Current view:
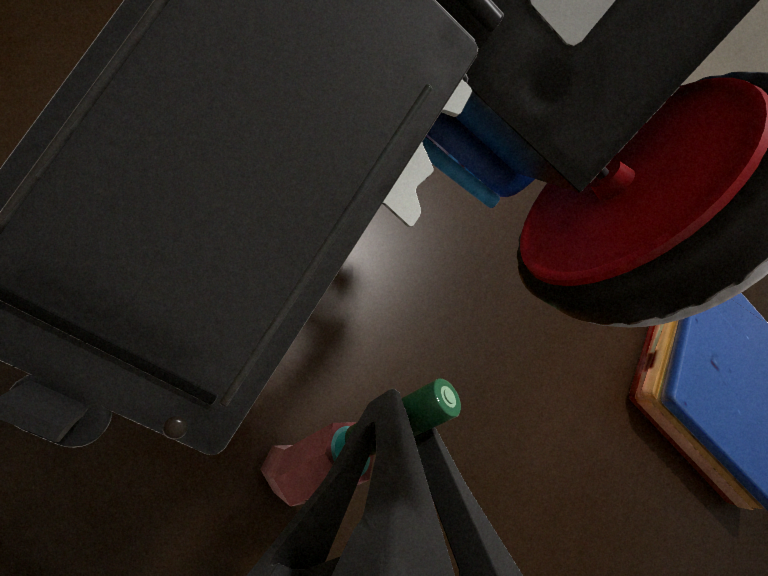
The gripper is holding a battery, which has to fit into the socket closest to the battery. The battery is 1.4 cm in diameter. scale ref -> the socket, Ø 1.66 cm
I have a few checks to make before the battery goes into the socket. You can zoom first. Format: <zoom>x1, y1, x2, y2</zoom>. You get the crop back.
<zoom>320, 350, 490, 520</zoom>
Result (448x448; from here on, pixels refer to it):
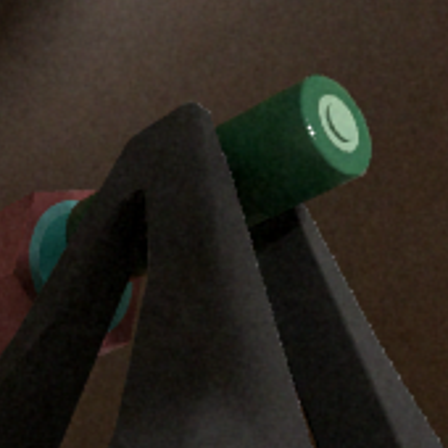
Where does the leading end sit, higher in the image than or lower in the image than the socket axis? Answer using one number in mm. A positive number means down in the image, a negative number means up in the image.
-2
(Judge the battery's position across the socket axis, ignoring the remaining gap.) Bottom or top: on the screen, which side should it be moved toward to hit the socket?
bottom
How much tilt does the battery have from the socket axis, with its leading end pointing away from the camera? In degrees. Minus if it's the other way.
-0.8
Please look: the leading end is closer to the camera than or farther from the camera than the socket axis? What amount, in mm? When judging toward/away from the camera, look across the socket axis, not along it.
farther, 3 mm
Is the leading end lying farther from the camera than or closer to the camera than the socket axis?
farther
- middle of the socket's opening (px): (82,266)
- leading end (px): (98,243)
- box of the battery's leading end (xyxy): [62, 198, 132, 291]
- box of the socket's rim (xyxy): [39, 212, 123, 324]
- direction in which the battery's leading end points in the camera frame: [-0.68, 0.53, 0.51]
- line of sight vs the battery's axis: 44.3 degrees
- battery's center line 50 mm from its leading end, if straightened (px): (341,125)
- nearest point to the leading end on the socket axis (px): (91,262)
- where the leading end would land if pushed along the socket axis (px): (89,247)
